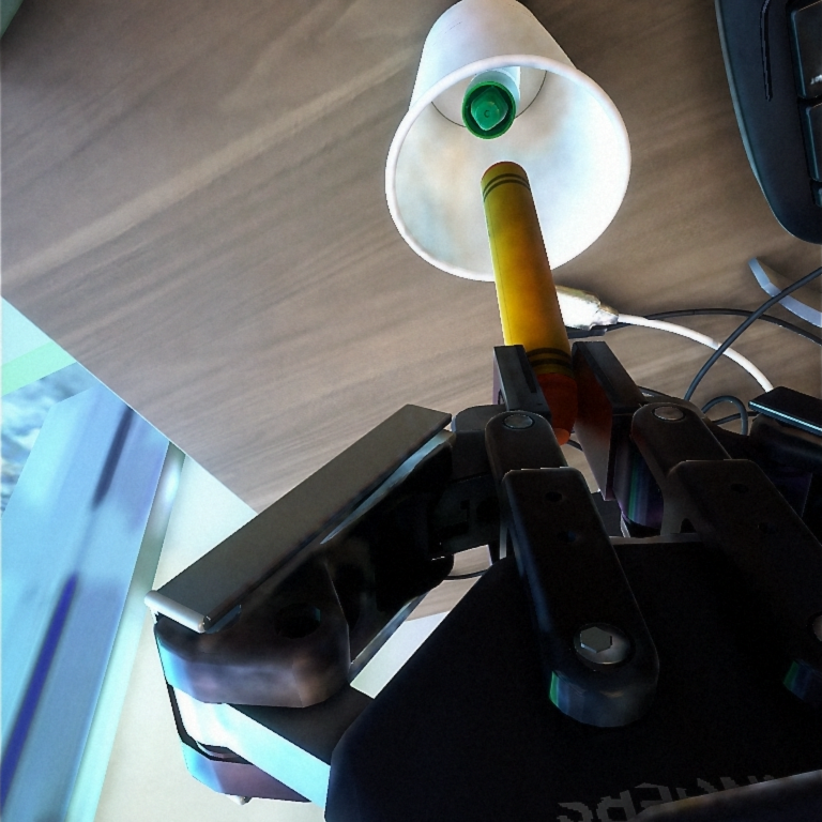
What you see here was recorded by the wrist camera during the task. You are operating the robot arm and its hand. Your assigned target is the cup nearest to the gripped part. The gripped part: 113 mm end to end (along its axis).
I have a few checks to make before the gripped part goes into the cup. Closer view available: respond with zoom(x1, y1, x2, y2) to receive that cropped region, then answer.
zoom(270, 0, 780, 510)
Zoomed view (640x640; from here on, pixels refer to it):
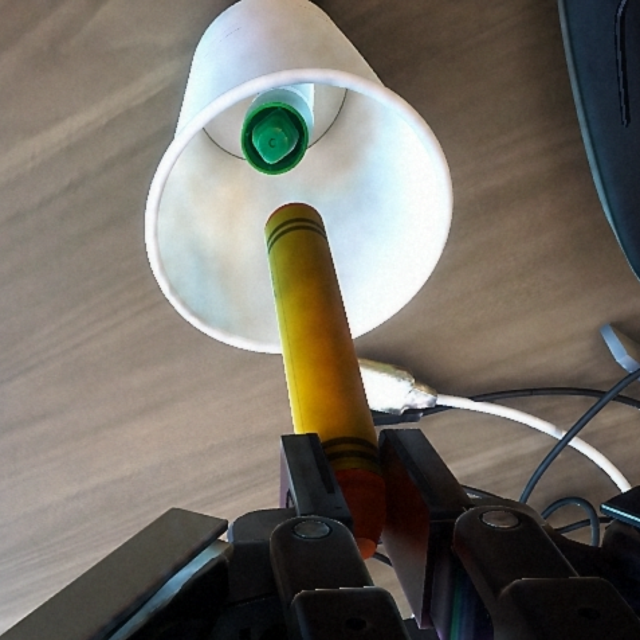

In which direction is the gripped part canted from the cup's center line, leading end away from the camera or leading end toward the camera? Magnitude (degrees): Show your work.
Leading end at (293, 228)
50 mm back along its center line: (316, 340)
If it were straight, that would be at (316, 343)
The difference has a component of 2.8 px toward the camera
At about 3.48 px/mm, that's 2.8 / 3.48 = 0.8 mm
Its tail end leans asin(0.8 / 50) = 1° that way, so its leading end points away from the camera
So: 1 degree away

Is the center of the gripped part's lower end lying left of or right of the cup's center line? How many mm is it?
0.6 mm left

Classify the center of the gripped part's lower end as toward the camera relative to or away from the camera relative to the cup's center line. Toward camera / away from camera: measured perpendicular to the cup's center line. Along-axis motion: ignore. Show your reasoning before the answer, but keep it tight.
Leading end at (293, 228), cup at (296, 230)
Gap along the axis ≈ 18.0 mm
Pushed straight in, it lands at (287, 195)
Its miss has a component of 37.2 px toward the camera
Scale that way ≈ 3.17 px/mm
Offset = 37.2 / 3.17 = 11.7 mm
So: toward

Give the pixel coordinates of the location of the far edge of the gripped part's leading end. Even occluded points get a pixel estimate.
(298, 254)

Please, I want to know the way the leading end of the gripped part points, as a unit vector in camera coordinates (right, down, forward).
[-0.01, -0.73, 0.68]

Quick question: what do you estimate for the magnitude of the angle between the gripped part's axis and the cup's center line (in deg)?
1
